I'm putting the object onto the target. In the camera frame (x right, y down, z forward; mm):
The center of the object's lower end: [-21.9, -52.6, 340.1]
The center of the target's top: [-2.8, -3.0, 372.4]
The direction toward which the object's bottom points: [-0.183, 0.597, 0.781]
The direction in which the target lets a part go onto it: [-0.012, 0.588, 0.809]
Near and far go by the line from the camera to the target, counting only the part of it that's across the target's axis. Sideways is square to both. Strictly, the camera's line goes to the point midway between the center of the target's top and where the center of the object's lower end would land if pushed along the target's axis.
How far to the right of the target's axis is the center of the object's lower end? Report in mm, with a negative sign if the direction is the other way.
-19

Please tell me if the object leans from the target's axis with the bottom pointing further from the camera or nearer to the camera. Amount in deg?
nearer, 1°

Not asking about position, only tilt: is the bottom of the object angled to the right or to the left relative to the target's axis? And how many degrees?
left, 10°

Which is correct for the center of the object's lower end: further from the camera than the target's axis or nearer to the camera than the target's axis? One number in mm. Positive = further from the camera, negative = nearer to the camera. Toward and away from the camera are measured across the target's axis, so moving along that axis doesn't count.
+22
